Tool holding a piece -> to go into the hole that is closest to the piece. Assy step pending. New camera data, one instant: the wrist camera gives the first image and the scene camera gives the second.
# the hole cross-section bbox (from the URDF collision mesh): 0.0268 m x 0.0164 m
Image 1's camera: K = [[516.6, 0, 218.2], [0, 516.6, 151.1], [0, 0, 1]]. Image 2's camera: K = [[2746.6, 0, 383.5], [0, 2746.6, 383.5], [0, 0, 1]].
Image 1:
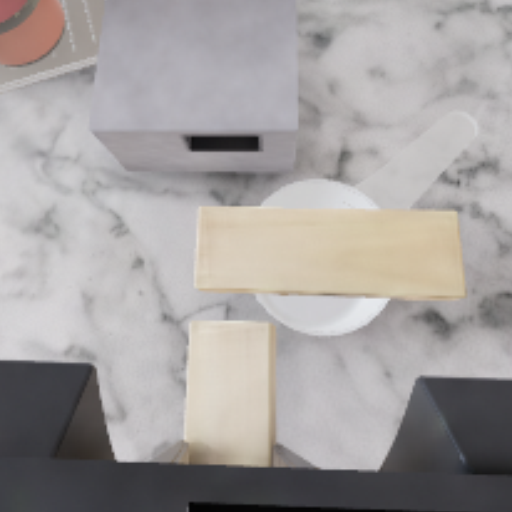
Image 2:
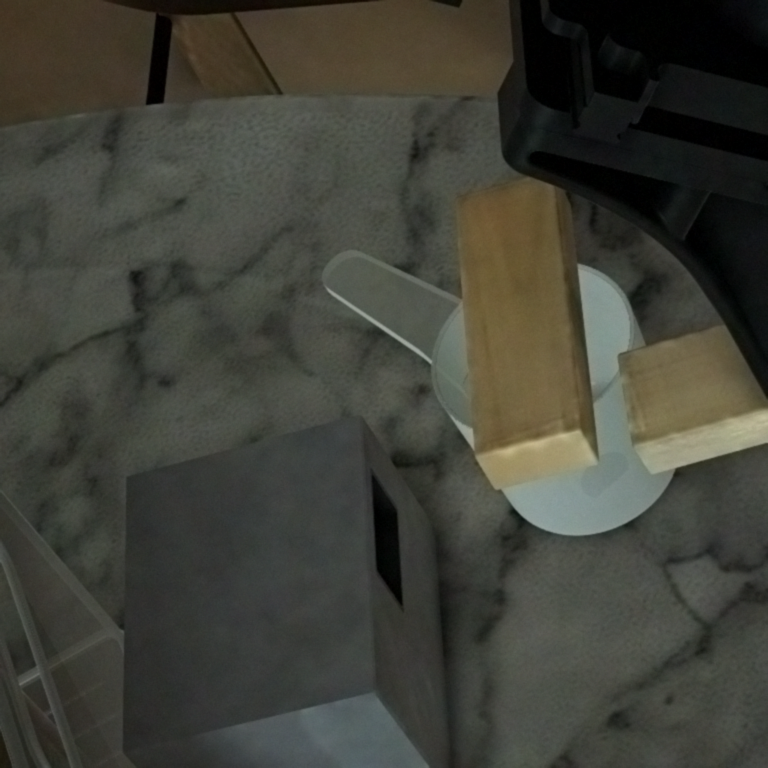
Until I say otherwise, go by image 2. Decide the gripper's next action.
Turn the piece 6° clockwise, as seen from its rear end. Move the piece 13.5 mm toward the bottom of the picture and 6.4 mm to the far side. Then guide it straight in.
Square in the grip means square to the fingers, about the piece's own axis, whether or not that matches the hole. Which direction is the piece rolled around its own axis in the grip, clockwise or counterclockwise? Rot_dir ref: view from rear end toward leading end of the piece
counterclockwise
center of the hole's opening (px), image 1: (222, 143)
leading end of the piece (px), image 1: (233, 322)
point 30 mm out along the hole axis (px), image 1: (219, 223)
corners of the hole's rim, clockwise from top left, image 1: (183, 135), (258, 135), (259, 151), (190, 150)
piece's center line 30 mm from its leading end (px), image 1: (231, 433)
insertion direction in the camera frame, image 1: [0.04, -0.94, 0.33]
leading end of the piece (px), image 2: (633, 414)
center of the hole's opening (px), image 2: (387, 539)
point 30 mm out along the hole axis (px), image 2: (511, 508)
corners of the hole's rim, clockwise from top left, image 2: (371, 472), (396, 510), (402, 607), (376, 570)
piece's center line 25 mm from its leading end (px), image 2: (742, 383)
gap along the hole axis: 63.2 mm
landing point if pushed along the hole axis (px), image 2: (365, 484)
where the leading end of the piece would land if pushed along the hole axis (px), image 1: (239, 130)
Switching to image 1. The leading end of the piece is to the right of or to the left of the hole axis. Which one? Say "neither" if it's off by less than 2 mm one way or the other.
right
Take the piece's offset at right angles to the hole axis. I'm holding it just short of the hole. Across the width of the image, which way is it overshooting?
To the right.
